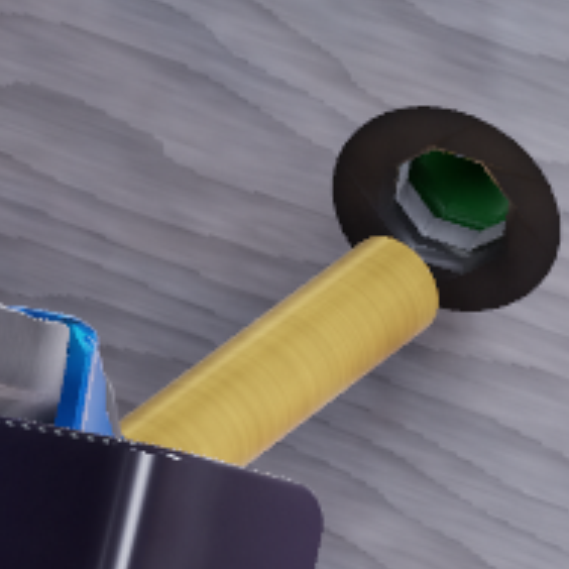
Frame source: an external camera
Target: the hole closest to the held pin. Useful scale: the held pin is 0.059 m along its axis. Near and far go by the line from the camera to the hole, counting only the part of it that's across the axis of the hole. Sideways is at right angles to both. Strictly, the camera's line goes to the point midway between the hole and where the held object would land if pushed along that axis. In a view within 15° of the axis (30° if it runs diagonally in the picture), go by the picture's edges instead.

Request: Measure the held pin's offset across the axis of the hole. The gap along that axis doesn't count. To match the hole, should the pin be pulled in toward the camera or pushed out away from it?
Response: Pulled in

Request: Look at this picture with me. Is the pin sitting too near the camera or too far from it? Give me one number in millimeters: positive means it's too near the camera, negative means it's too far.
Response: -3.8 mm

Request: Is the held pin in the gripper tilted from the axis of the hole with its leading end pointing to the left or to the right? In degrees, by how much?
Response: right, 14°

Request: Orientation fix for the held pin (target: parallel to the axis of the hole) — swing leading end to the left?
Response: yes
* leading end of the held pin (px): (398, 281)
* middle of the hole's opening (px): (447, 208)
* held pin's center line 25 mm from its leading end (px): (197, 432)
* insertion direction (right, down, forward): [0.35, -0.53, 0.77]
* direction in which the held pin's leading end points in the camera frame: [0.59, -0.43, 0.68]
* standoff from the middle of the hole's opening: 5.6 mm
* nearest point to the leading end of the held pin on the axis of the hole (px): (421, 248)
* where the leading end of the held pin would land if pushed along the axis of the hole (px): (424, 241)
